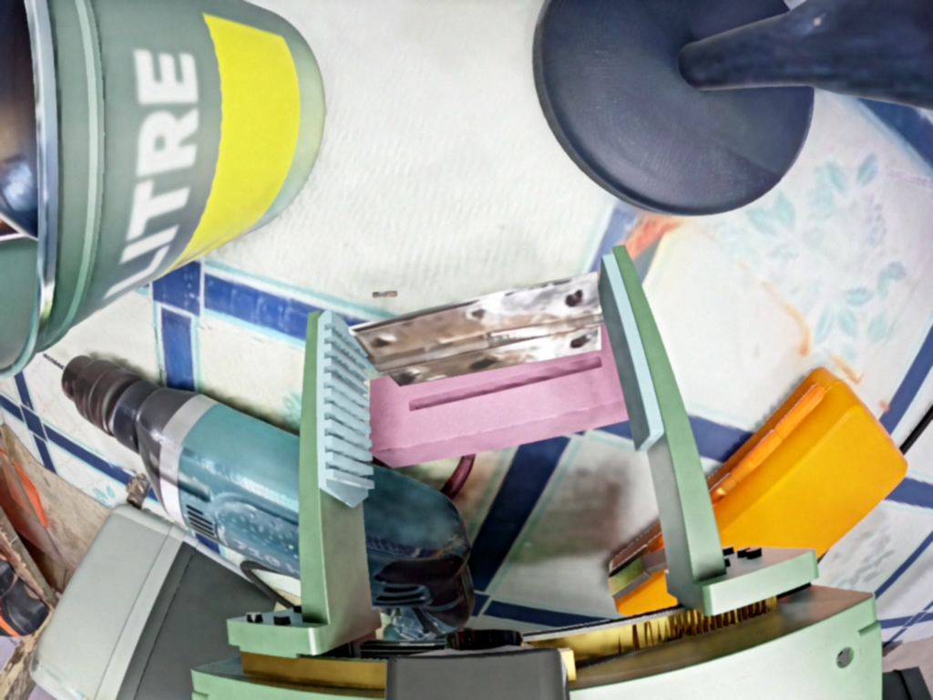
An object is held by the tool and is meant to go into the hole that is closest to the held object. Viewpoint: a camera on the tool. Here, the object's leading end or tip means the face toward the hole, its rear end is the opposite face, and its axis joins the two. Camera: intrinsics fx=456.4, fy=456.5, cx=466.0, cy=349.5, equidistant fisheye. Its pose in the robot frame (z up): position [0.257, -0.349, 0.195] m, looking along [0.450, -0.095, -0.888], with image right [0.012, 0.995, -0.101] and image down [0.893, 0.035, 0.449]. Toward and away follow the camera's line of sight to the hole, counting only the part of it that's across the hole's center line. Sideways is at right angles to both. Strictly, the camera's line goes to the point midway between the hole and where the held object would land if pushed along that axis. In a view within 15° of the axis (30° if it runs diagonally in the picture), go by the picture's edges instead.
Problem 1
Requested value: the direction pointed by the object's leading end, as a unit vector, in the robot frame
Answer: [0.82, 0.15, -0.55]

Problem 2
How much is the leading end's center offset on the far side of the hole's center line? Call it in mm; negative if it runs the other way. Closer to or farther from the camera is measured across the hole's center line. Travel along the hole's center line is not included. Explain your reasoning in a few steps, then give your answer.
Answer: Leading end at (498, 367), hole at (501, 384)
Gap along the axis ≈ 14.8 mm
Pushed straight in, it lands at (508, 385)
Its miss has a component of 4.3 px to the near side
Scale that way ≈ 2.38 px/mm
Offset = 4.3 / 2.38 = 1.8 mm
Answer: -1.8

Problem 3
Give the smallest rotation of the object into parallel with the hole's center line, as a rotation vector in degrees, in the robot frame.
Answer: [3, 0, 5]

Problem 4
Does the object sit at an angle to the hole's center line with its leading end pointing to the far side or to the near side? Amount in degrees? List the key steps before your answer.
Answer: Leading end at (498, 367)
30 mm back along its center line: (481, 318)
If it were straight, that would be at (470, 319)
The difference has a component of 4.6 px to the near side
At about 2.79 px/mm, that's 4.6 / 2.79 = 1.6 mm
Its rear end leans asin(1.6 / 30) = 3° that way, so its leading end points to the far side
Answer: Far side, 3°
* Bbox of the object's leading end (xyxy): [399, 348, 600, 385]
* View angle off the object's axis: 29°
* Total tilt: 6°
